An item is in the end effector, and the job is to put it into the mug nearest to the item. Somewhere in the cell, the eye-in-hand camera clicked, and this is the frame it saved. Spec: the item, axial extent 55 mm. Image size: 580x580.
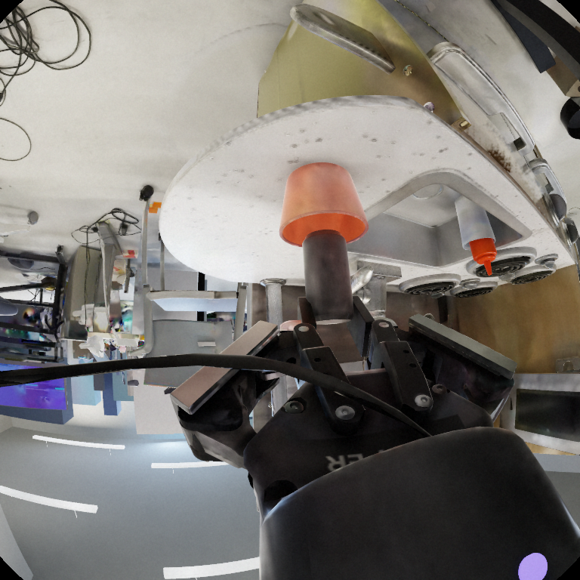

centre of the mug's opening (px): (324,232)
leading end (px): (323,237)
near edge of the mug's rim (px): (322,213)
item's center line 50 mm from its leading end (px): (330,314)
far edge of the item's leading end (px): (324,244)
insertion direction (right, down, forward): [-0.04, -0.98, 0.21]
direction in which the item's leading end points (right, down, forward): [-0.05, -0.97, 0.24]
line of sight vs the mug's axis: 66°
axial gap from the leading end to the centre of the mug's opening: 1 mm
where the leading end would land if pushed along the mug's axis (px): (323,235)
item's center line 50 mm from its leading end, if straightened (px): (329,314)
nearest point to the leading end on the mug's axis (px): (324,235)
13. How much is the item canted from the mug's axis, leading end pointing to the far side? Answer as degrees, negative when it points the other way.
2
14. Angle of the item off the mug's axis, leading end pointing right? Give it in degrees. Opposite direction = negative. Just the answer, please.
-1
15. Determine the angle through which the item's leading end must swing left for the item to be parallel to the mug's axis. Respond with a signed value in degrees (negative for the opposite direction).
-1
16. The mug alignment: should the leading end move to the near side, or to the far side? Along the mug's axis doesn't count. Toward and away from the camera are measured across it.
near side
